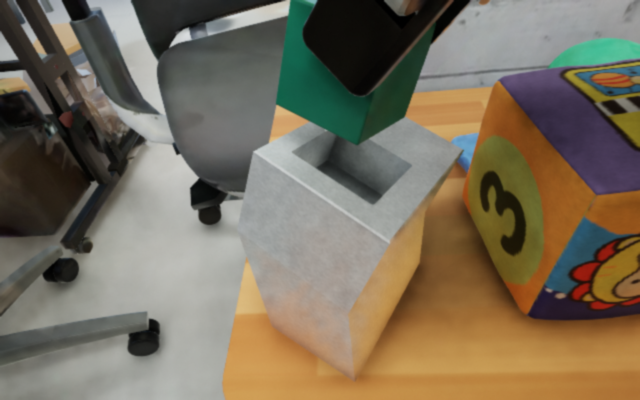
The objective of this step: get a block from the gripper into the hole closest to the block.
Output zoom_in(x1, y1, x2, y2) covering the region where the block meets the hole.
zoom_in(210, 40, 480, 310)
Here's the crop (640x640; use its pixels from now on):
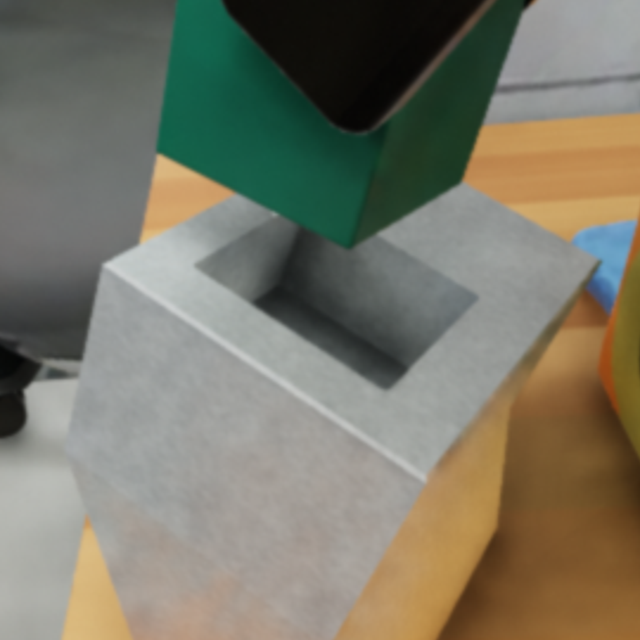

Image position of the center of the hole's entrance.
[344, 282]

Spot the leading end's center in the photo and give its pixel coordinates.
[314, 169]

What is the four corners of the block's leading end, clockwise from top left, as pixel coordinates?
[153, 153], [287, 105], [462, 185], [348, 253]

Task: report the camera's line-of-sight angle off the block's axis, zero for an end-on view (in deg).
66

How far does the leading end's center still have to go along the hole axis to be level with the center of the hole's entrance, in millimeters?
14 mm

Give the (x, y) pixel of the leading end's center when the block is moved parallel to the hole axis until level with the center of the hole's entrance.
[283, 256]

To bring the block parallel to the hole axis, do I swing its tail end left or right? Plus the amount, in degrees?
6 degrees right

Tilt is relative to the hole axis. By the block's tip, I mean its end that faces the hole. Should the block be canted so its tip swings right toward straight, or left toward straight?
Left

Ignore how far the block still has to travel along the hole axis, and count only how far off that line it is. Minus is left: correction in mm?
9 mm

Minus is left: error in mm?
-9 mm

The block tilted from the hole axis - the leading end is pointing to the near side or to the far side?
Near side

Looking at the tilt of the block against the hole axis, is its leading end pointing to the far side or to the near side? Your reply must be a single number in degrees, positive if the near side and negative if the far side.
3

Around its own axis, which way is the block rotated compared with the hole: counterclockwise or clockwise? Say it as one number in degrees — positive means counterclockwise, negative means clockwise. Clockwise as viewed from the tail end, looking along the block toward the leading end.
-3

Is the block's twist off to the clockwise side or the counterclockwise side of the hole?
clockwise

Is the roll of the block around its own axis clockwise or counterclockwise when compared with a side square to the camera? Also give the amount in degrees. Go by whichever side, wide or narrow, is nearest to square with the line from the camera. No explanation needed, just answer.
28 degrees clockwise

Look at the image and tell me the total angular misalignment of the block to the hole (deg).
7
